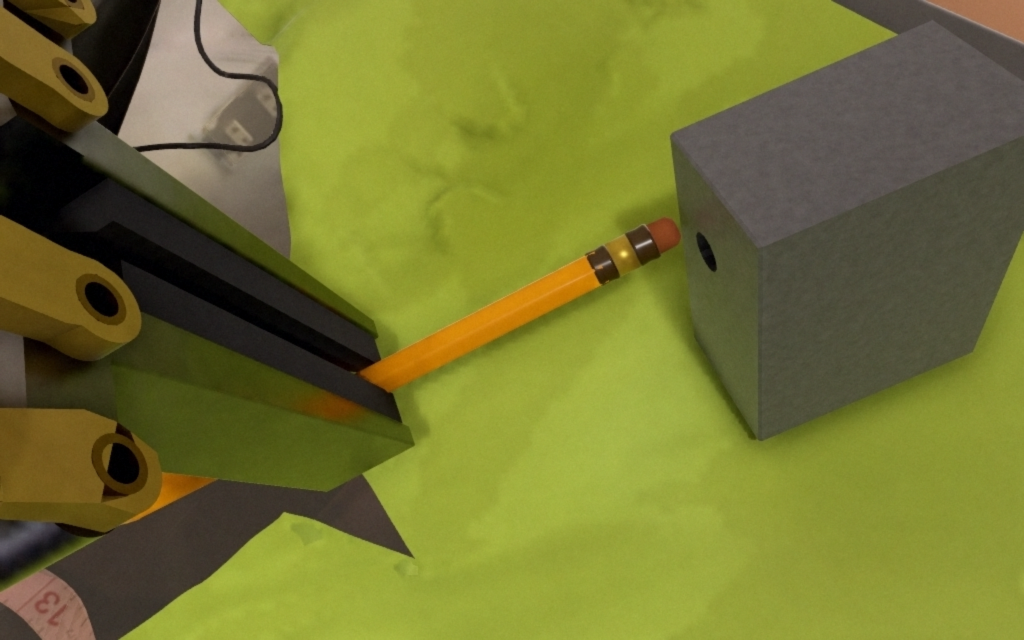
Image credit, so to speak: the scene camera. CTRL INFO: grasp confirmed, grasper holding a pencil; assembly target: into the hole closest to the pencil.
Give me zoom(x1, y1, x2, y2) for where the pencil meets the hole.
zoom(520, 110, 770, 360)
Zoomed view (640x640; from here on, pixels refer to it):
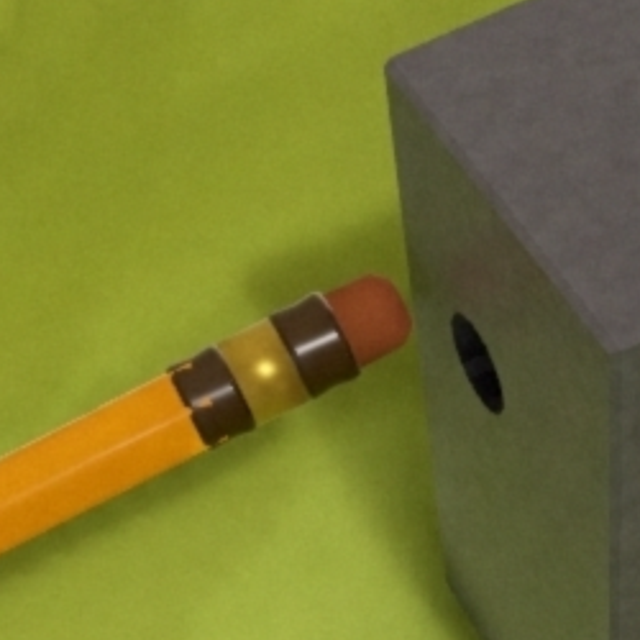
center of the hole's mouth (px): (477, 363)
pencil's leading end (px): (402, 301)
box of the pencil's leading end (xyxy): [383, 265, 421, 337]
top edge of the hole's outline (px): (455, 312)
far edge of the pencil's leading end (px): (397, 304)
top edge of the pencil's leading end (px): (383, 265)
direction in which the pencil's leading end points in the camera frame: [0.89, -0.45, -0.12]
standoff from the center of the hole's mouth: 0.0030 m
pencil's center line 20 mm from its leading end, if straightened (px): (157, 406)
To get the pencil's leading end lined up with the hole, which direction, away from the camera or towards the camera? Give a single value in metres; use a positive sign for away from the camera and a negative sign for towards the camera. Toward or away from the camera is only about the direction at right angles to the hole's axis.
-0.0011
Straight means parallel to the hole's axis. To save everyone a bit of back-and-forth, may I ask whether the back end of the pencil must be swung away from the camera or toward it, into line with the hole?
Toward
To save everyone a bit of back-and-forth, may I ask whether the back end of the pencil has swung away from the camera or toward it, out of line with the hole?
Away
